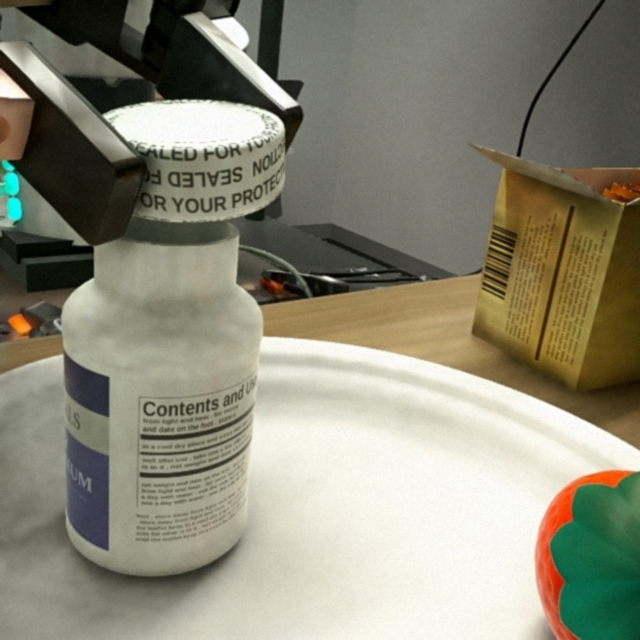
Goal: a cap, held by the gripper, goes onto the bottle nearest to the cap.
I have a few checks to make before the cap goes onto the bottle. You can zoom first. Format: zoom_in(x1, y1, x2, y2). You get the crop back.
zoom_in(0, 0, 330, 330)
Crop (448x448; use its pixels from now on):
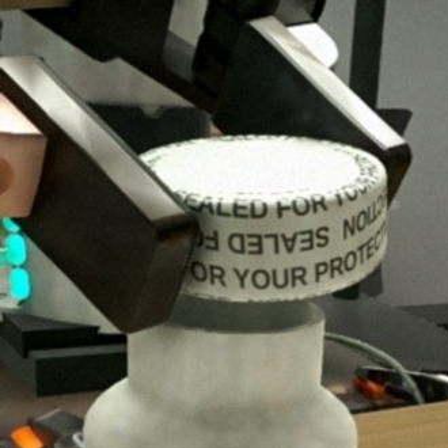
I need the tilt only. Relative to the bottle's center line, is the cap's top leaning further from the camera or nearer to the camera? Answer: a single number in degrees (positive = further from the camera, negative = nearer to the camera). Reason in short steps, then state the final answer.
Lower end at (262, 259)
10 mm back along its center line: (258, 197)
If it were straight, that would be at (265, 196)
The difference has a component of 1.3 px nearer to the camera
At about 0.95 px/mm, that's 1.3 / 0.95 = 1.4 mm
Its top leans asin(1.4 / 10) = 8° that way, so its lower end points further from the camera
So: -8
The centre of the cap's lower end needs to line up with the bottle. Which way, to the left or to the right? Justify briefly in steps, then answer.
Lower end at (262, 259), bottle at (228, 306)
Gap along the axis ≈ 9.1 mm
Pushed straight on, it lands at (259, 314)
Its miss has a component of 31.9 px to the right
Scale that way ≈ 6.18 px/mm
Offset = 31.9 / 6.18 = 5.2 mm
So: left
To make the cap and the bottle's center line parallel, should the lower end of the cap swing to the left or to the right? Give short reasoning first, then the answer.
Lower end at (262, 259)
10 mm back along its center line: (258, 197)
If it were straight, that would be at (265, 196)
The difference has a component of 6.3 px to the left
At about 6.52 px/mm, that's 6.3 / 6.52 = 1.0 mm
Its top leans asin(1.0 / 10) = 6° that way, so its lower end points to the right
So: left
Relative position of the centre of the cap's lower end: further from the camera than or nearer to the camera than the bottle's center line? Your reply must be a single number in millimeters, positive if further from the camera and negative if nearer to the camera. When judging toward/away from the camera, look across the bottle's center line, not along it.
-3.8
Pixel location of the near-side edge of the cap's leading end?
(264, 306)
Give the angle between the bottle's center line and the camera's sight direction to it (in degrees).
75
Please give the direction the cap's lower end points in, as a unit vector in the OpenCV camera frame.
[-0.03, 0.87, 0.50]
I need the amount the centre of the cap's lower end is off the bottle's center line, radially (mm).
6.4
